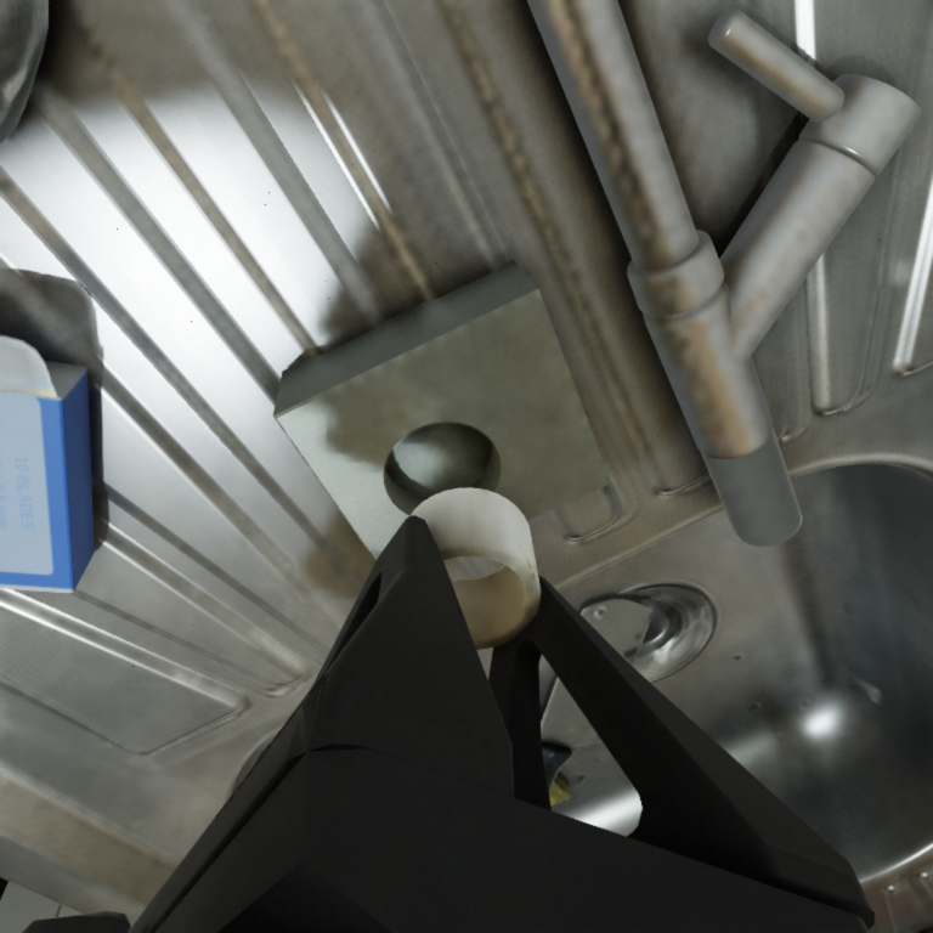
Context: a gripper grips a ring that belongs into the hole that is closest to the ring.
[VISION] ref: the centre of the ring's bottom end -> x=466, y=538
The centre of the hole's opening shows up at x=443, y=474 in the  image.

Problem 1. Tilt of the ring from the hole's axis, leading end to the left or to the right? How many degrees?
7 deg right
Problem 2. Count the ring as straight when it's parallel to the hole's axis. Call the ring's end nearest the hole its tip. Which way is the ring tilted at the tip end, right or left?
Right
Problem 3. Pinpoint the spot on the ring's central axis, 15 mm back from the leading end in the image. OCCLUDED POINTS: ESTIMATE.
x=468, y=584
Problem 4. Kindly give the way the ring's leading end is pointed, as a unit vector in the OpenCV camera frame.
[-0.03, -0.54, 0.84]
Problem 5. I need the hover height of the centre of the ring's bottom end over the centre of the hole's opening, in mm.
28
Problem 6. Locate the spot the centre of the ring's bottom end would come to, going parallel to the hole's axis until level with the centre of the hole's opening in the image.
x=449, y=474
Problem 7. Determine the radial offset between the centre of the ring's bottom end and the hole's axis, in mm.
2
